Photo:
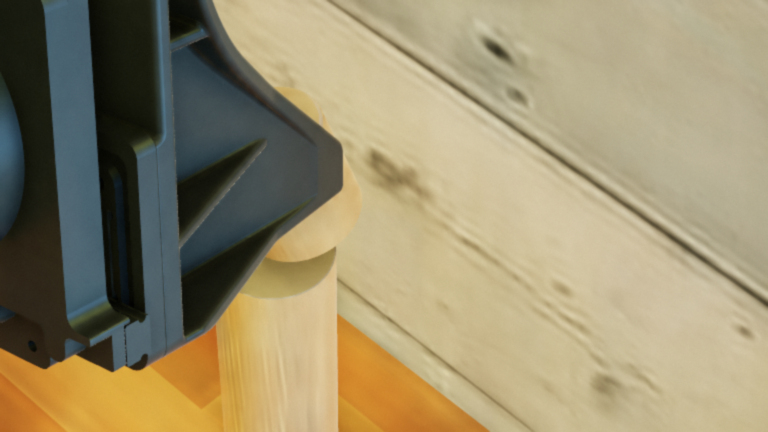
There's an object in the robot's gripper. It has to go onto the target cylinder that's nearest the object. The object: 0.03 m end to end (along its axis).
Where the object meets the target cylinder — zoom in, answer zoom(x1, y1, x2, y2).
zoom(140, 70, 430, 360)
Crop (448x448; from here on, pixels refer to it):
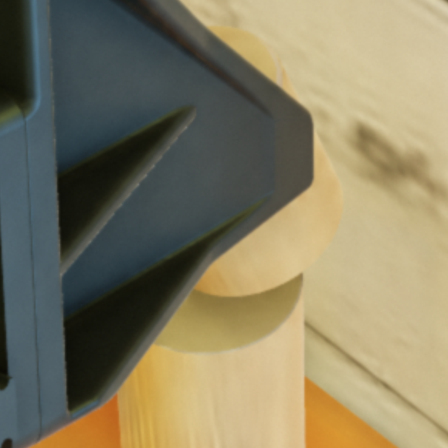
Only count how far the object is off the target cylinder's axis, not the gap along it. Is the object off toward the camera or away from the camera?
away from the camera
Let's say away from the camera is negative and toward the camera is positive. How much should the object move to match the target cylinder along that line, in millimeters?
+4 mm
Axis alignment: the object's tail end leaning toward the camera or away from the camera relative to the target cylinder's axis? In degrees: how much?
toward, 2 degrees
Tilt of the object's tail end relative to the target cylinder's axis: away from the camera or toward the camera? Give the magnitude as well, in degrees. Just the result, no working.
toward, 2 degrees
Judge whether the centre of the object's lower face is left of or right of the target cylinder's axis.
right
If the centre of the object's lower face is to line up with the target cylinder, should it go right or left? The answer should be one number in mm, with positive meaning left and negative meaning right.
+7
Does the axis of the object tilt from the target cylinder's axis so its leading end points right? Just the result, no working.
yes
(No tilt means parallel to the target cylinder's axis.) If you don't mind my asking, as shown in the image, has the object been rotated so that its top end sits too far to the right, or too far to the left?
Its top end sits 17° too far to the left.
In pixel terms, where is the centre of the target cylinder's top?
(206, 278)
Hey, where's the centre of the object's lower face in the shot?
(252, 219)
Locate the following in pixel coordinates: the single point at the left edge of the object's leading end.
(162, 240)
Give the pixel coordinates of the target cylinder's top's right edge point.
(303, 275)
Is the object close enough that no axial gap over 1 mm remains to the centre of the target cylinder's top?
no
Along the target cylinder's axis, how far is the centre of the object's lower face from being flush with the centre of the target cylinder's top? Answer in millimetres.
9 mm
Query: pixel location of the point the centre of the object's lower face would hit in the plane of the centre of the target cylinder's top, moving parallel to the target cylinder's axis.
(253, 259)
